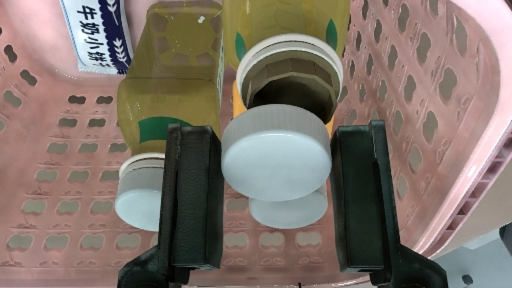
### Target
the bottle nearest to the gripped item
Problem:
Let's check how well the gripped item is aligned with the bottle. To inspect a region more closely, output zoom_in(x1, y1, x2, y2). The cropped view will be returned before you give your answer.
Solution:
zoom_in(180, 10, 400, 230)
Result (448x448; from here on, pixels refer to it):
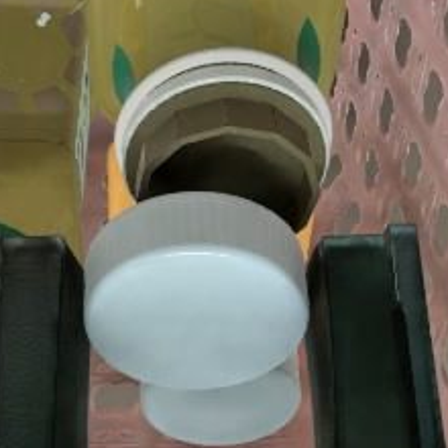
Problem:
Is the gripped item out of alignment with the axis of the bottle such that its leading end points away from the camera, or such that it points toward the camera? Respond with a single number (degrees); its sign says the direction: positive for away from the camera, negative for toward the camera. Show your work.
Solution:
Leading end at (194, 272)
10 mm back along its center line: (195, 315)
If it were straight, that would be at (196, 316)
The difference has a component of 0.4 px toward the camera
At about 3.71 px/mm, that's 0.4 / 3.71 = 0.1 mm
Its rear end leans asin(0.1 / 10) = 1° that way, so its leading end points away from the camera
Answer: 1
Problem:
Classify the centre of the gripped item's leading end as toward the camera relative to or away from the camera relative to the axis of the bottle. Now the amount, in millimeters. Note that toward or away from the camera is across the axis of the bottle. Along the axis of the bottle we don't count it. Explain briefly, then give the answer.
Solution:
Leading end at (194, 272), bottle at (228, 200)
Gap along the axis ≈ 11.1 mm
Pushed straight on, it lands at (192, 228)
Its miss has a component of 25.8 px away from the camera
Scale that way ≈ 3.92 px/mm
Offset = 25.8 / 3.92 = 6.6 mm
Answer: 6.6 mm away
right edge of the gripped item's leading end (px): (304, 265)
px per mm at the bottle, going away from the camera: 4.1
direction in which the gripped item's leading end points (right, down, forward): [0.01, -0.73, 0.68]
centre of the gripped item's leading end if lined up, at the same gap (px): (232, 244)
